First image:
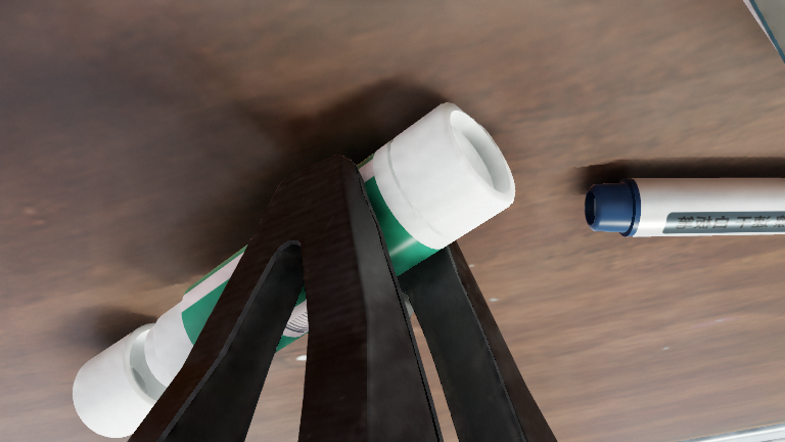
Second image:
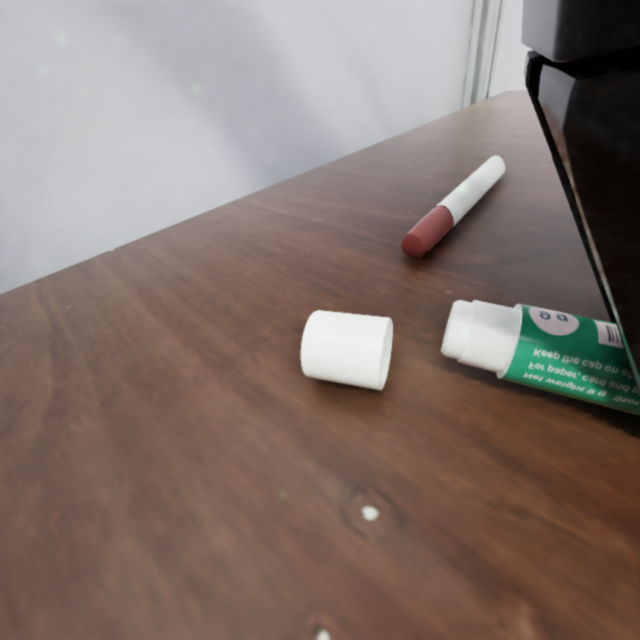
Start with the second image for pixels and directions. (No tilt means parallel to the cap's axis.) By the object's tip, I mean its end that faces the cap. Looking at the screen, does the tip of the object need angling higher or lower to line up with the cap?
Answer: Lower
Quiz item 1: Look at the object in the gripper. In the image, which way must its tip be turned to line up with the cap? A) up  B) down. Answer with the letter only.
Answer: B
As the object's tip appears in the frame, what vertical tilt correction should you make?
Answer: Tip tilted down
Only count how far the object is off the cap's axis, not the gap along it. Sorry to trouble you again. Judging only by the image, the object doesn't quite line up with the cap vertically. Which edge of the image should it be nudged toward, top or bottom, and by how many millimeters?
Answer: Bottom, 9 mm
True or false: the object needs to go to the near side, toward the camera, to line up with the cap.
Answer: True
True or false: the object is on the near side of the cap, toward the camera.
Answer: False
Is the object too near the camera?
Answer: No
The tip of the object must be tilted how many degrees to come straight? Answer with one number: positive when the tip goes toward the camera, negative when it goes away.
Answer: -2°
